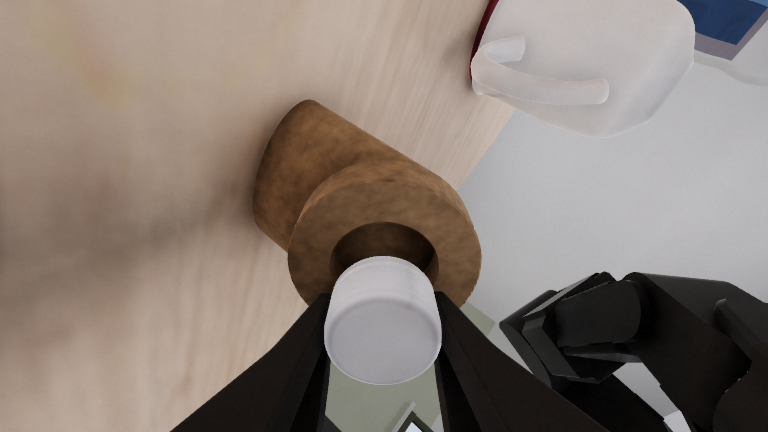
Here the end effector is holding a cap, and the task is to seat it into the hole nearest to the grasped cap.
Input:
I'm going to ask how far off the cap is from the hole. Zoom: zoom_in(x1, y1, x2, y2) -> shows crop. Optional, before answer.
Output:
zoom_in(250, 110, 510, 370)
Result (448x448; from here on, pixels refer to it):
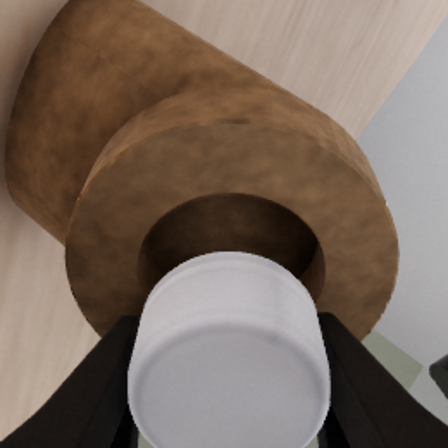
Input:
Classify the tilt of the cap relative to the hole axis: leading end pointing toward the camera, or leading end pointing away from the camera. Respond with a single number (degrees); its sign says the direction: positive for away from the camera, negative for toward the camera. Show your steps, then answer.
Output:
If it were straight, the cap would be seen about 42° from end-on
It's seen about 36° from end-on
Its rear end leans 42 - 36 = 6° toward the camera, so its leading end points away from the camera
Answer: 6
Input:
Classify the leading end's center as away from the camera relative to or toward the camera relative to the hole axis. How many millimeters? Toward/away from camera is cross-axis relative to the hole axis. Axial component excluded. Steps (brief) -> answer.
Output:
Leading end at (229, 320), hole at (231, 274)
Gap along the axis ≈ 2.5 mm
Pushed straight in, it lands at (230, 311)
Its miss has a component of 37.5 px away from the camera
Scale that way ≈ 4.2 px/mm
Offset = 37.5 / 4.2 = 8.9 mm
Answer: 8.9 mm away
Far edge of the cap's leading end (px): (228, 386)
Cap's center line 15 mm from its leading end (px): (229, 375)
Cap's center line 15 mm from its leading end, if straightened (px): (228, 382)
